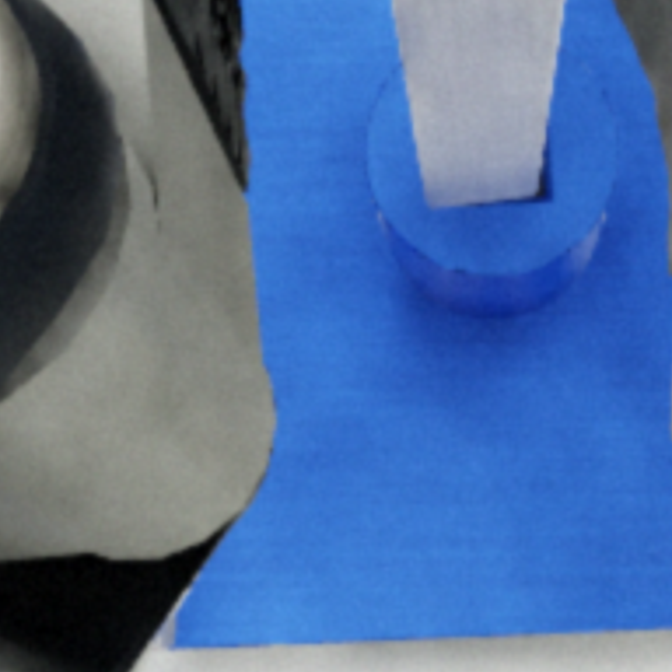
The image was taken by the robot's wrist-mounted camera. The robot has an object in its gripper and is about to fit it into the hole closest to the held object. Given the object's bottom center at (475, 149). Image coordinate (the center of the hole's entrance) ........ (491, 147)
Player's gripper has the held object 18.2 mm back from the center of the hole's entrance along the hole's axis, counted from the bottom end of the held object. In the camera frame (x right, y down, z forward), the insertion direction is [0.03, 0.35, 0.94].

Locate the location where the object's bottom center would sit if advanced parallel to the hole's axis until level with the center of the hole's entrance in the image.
(476, 183)
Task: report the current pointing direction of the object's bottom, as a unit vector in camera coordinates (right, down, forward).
[0.03, 0.35, 0.94]
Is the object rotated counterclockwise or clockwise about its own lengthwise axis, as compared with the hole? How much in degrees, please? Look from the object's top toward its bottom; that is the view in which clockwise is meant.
4.6 degrees counterclockwise
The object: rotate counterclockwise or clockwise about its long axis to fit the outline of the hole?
Clockwise
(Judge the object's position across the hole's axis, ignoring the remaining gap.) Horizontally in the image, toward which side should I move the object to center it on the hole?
The right.
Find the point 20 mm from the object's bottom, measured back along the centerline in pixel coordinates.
(474, 105)
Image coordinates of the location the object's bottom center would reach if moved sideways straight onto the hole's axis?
(491, 111)
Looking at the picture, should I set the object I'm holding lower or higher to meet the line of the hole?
higher
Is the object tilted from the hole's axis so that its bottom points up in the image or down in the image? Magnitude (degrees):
0.0 degrees
